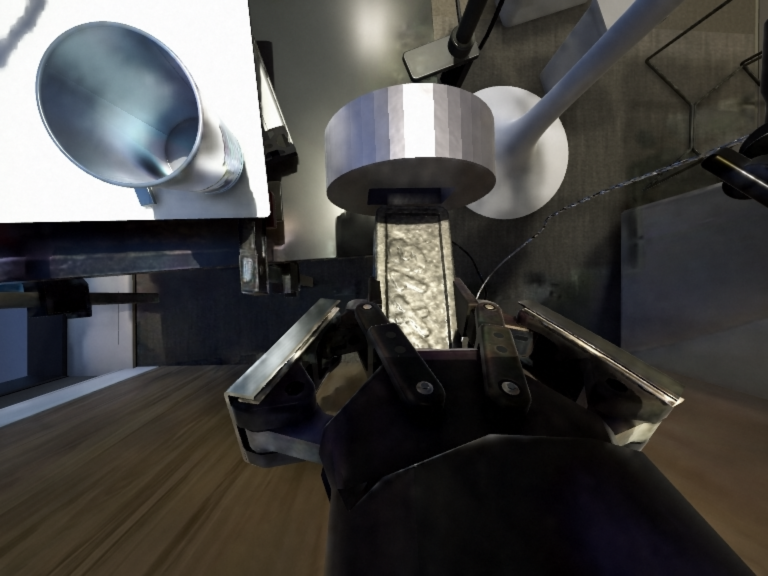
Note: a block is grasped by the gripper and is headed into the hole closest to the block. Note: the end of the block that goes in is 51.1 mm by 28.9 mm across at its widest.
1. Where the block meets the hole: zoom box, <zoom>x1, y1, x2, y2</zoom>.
<zoom>270, 110, 530, 370</zoom>
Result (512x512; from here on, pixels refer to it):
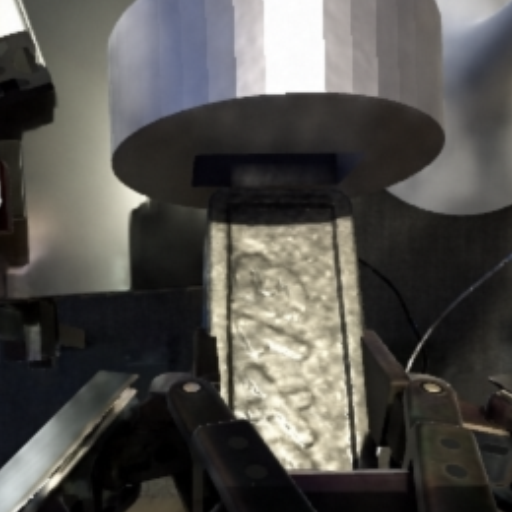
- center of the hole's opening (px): [273, 171]
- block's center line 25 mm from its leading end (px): [276, 268]
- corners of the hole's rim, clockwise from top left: [192, 154], [369, 152], [338, 184], [191, 186]
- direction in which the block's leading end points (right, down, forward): [-0.01, -0.95, 0.30]
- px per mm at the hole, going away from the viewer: 1.0
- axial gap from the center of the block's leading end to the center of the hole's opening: 8.0 mm
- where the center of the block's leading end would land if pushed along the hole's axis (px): [272, 186]
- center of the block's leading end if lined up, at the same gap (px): [273, 194]
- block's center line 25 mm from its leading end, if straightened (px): [276, 275]

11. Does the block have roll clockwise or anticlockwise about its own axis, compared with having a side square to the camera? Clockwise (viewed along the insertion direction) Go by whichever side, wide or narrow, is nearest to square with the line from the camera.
clockwise

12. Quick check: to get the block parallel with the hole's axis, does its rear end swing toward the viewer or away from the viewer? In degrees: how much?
away, 19°

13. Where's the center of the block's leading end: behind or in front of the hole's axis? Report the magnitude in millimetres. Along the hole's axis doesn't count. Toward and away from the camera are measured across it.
behind, 17.3 mm

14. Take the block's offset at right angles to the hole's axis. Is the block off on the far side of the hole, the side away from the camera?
Yes

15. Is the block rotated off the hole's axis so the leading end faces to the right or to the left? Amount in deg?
left, 1°
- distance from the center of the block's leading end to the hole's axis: 17.3 mm
